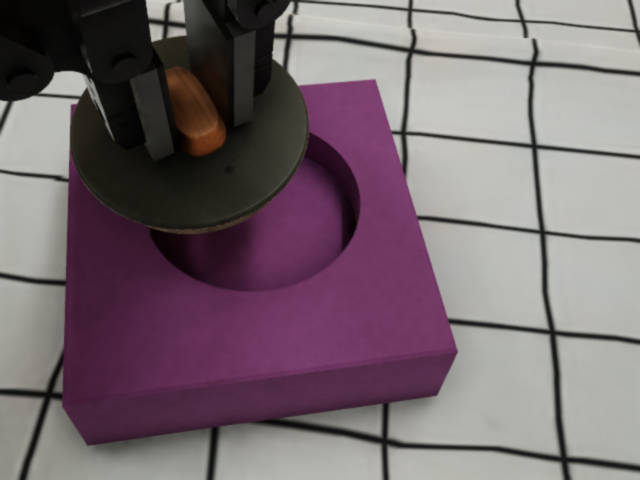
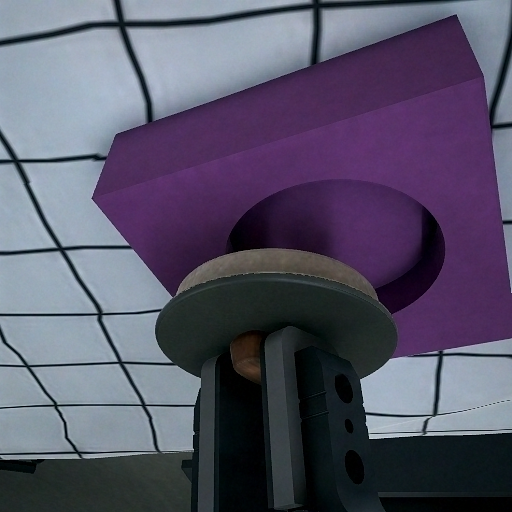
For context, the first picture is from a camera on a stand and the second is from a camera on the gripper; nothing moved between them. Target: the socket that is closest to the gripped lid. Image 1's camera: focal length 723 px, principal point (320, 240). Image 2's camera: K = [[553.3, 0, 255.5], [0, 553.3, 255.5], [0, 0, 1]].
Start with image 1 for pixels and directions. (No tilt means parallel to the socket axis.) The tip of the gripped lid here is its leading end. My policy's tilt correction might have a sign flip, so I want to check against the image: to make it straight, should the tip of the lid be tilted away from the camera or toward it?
The tip should be tilted toward the camera.
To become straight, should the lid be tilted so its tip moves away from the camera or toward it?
It should be tilted so its tip moves toward the camera.
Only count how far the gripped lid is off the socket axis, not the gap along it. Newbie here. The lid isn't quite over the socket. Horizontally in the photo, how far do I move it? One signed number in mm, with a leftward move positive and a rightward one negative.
-14.5 mm
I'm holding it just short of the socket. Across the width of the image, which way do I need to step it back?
To the right.
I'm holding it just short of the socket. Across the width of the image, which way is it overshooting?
To the left.
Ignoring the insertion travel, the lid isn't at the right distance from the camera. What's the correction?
Bring it closer to the camera.
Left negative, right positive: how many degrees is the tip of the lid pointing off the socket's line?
2°
